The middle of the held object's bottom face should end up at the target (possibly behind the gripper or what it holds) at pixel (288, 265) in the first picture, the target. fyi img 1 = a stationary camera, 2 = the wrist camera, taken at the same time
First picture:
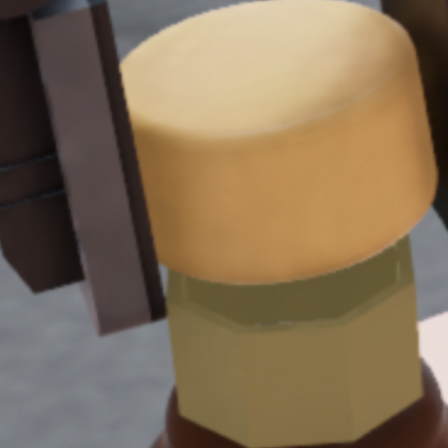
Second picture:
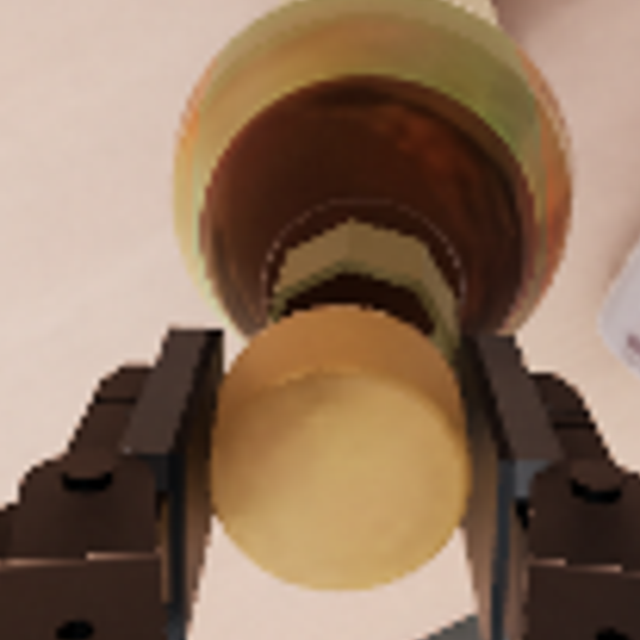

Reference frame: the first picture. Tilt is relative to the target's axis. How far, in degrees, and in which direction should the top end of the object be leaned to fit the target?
4° to the right
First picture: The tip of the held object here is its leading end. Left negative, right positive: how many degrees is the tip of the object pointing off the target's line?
4°
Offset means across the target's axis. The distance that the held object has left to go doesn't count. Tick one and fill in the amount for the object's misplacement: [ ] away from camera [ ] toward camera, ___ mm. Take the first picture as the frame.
Away from camera, 7.8 mm
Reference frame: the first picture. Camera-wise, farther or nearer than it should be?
Farther
